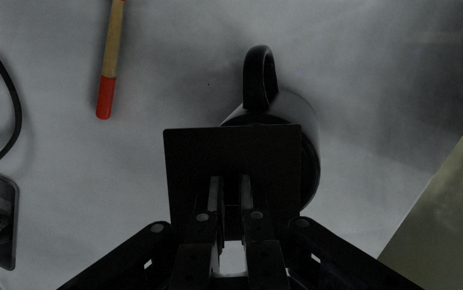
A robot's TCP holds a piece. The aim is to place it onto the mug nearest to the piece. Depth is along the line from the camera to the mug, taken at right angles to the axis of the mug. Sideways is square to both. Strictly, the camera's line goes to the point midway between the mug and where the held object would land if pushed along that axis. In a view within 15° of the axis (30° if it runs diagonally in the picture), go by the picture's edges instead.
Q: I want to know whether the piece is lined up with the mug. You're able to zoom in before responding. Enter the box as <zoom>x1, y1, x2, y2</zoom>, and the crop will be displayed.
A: <zoom>130, 40, 380, 290</zoom>
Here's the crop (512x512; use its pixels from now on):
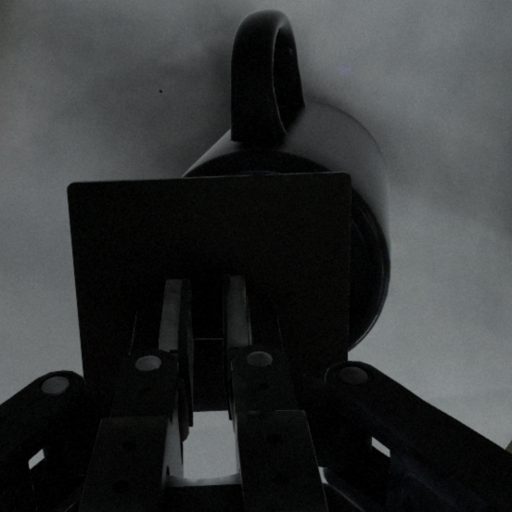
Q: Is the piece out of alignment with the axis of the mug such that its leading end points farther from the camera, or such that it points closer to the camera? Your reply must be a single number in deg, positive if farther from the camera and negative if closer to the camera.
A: +12
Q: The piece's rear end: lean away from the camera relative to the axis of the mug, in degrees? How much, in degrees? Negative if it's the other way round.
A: -12
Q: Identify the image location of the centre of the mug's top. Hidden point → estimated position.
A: [262, 271]
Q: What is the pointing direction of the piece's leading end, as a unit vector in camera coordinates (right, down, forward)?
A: [-0.02, -0.25, 0.97]
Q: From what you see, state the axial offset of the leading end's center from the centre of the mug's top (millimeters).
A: 35.6 mm
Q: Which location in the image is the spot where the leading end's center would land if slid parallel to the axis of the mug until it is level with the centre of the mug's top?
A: [238, 258]
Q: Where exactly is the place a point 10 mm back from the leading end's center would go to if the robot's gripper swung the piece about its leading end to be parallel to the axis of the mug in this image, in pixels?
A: [204, 324]
